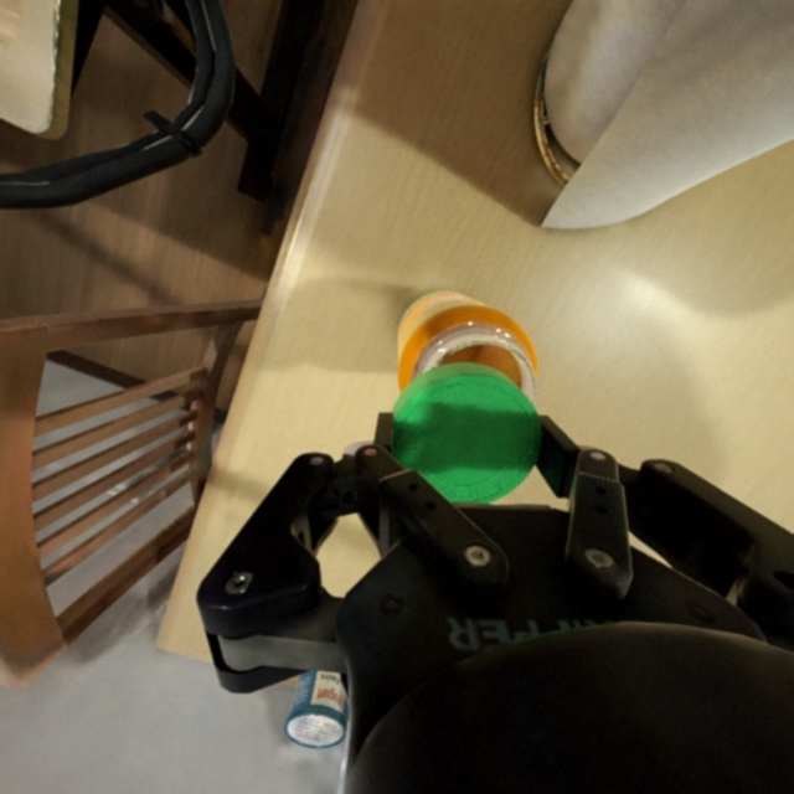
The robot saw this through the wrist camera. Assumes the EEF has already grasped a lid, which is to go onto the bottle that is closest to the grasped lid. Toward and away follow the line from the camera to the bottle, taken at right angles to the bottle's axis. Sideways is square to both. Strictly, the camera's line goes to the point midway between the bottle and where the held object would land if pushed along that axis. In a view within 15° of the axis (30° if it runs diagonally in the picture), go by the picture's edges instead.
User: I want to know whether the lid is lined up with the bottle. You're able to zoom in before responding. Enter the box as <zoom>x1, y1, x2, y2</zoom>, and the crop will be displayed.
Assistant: <zoom>300, 280, 630, 610</zoom>
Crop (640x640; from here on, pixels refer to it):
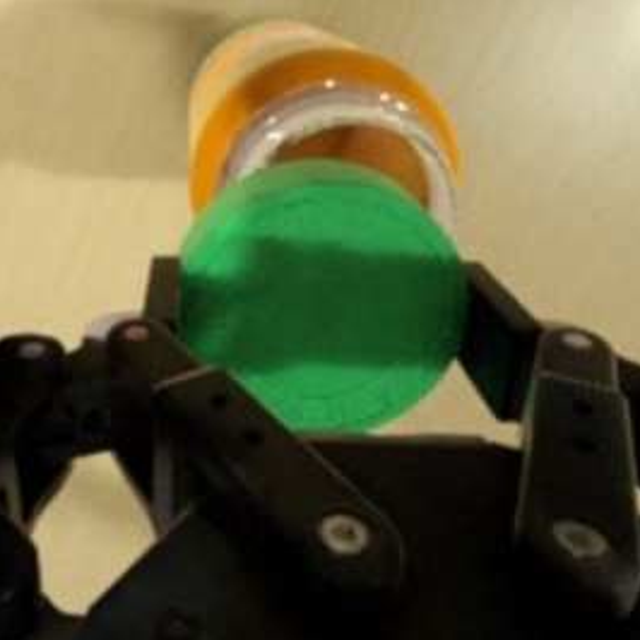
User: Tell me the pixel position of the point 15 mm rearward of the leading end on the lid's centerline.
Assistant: [318, 317]
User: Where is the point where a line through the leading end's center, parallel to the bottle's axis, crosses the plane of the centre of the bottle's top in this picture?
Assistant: [298, 265]
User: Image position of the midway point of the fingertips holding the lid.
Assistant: [305, 281]
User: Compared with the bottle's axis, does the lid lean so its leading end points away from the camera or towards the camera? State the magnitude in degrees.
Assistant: Towards, 1 degree
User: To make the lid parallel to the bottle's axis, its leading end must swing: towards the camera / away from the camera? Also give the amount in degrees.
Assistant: Away, 1 degree
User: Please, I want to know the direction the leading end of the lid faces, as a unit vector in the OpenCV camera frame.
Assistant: [0.00, -0.37, 0.93]
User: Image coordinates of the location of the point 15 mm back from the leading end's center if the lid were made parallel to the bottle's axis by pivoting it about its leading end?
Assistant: [317, 316]
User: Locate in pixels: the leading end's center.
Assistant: [306, 288]
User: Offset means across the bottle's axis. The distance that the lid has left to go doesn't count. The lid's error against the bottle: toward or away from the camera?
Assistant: Away
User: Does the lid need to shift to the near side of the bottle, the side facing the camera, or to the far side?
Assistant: near
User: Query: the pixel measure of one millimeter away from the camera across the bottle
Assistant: 3.3
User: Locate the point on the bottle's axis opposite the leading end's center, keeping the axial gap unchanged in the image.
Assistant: [361, 248]
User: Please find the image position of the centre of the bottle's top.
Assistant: [347, 227]
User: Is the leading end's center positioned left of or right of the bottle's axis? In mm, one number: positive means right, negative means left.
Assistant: -17.0
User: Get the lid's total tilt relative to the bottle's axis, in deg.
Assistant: 1 degree
